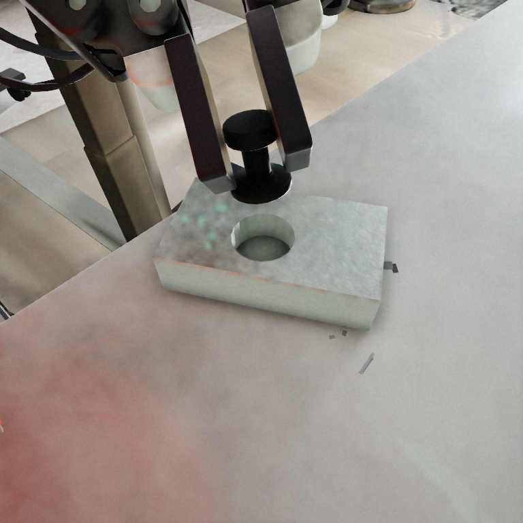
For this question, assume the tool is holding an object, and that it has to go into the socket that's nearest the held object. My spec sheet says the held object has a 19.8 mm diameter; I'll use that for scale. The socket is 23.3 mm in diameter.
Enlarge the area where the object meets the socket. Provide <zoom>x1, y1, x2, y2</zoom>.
<zoom>130, 120, 340, 330</zoom>
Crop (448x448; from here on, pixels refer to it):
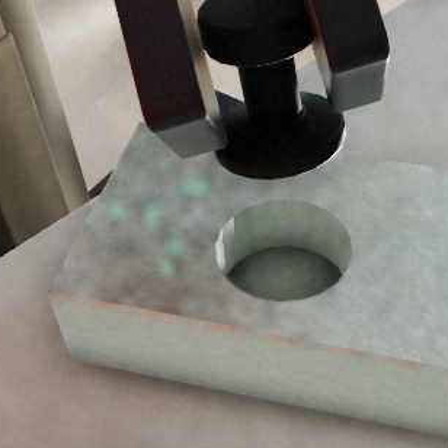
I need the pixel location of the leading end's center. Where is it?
(280, 142)
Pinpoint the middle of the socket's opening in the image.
(283, 247)
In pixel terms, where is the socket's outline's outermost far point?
(282, 199)
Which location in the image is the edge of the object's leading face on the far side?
(280, 107)
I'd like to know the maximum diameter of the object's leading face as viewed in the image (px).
132 px
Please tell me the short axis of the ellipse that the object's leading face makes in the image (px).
73 px
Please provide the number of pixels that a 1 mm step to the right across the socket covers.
5.8
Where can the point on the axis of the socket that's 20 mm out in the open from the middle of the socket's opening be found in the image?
(282, 161)
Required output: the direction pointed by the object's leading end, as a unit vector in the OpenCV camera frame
[0.15, 0.71, 0.69]
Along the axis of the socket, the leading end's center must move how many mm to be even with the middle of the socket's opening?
24.1 mm
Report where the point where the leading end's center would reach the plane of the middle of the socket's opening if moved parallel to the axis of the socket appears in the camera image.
(282, 249)
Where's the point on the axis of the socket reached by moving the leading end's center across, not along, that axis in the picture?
(282, 140)
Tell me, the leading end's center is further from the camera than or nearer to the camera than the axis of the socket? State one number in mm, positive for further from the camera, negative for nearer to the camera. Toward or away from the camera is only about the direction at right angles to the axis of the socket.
-0.5
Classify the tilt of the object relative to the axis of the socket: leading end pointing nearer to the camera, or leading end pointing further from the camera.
nearer
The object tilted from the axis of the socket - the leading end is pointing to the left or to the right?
right
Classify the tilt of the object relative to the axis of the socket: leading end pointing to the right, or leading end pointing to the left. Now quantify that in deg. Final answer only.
right, 8°
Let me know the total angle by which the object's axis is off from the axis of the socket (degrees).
11°
